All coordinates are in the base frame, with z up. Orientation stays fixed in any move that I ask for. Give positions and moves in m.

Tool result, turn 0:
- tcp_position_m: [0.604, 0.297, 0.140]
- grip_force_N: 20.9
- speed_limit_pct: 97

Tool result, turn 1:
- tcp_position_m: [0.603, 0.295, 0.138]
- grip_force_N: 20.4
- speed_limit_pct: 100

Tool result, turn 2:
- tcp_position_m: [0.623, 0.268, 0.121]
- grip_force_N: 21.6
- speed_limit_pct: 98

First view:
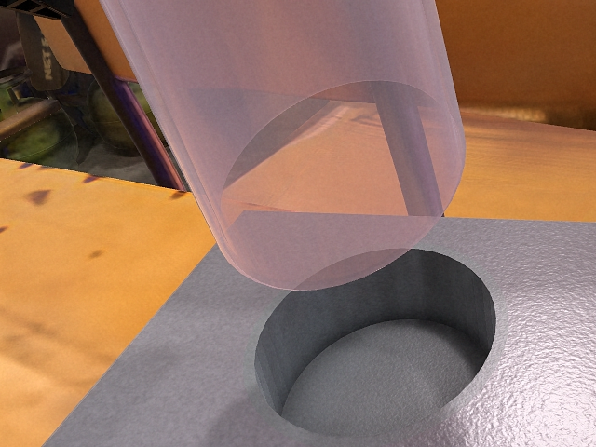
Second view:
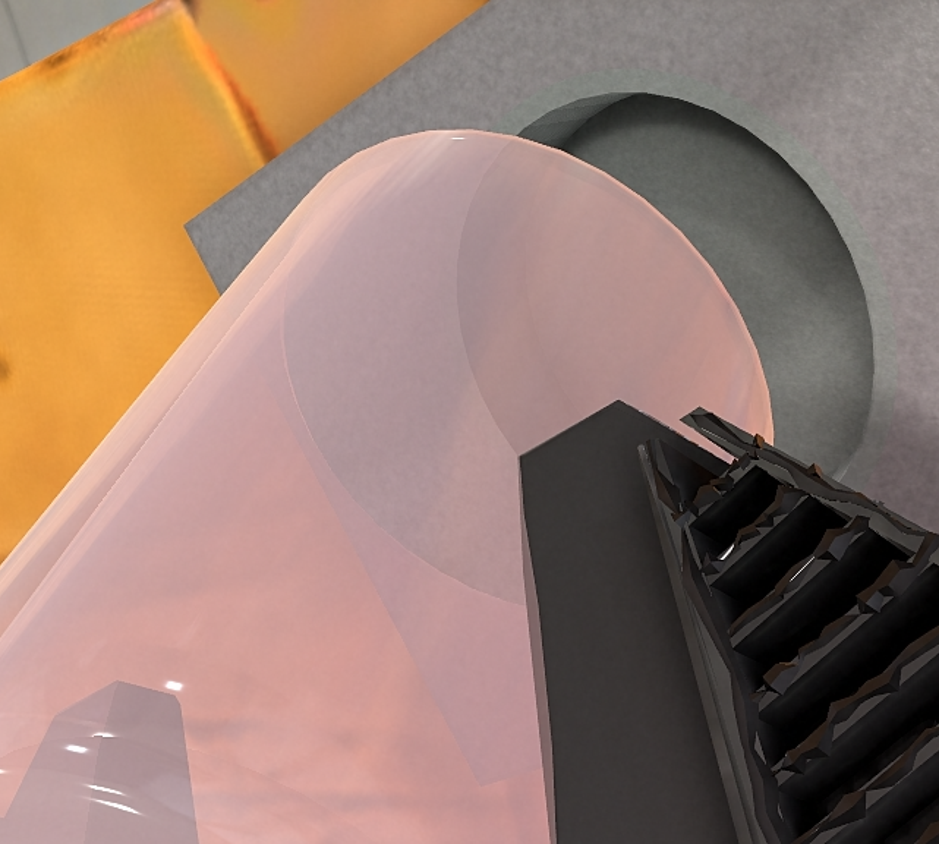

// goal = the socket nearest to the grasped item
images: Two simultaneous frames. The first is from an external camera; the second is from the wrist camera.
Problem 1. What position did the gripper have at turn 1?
[0.603, 0.295, 0.138]
